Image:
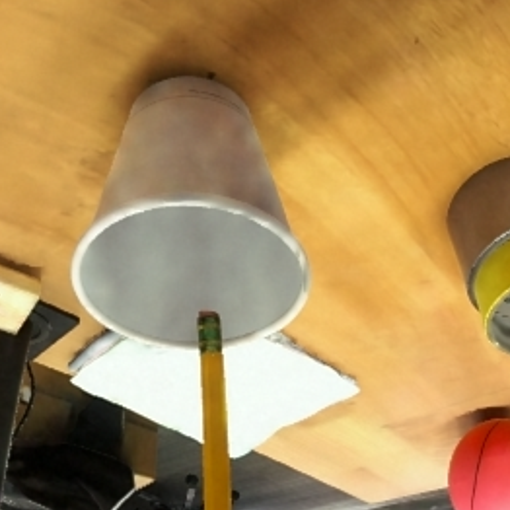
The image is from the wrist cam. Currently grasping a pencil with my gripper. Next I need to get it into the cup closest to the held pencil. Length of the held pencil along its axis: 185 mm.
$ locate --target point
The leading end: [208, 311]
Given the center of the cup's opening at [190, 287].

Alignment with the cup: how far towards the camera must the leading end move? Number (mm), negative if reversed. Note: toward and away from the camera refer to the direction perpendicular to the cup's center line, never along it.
+3.4
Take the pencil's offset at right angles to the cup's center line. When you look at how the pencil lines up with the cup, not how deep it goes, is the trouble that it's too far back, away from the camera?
Yes
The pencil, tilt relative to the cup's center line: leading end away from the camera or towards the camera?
towards
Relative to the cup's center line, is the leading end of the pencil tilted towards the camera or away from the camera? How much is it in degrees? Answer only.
5.6° towards
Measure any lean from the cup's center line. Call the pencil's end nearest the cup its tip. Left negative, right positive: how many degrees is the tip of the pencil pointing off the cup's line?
-3.9°
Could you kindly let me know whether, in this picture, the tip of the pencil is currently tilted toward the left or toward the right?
The tip is tilted toward the left.
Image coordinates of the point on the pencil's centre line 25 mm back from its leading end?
[212, 372]
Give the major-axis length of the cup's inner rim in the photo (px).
224
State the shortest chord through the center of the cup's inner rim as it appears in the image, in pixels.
140
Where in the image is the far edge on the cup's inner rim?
[190, 347]
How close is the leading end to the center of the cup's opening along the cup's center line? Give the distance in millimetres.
8.2 mm
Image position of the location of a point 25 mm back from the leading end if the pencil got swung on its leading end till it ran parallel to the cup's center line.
[207, 369]
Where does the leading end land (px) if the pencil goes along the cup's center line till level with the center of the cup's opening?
[208, 293]
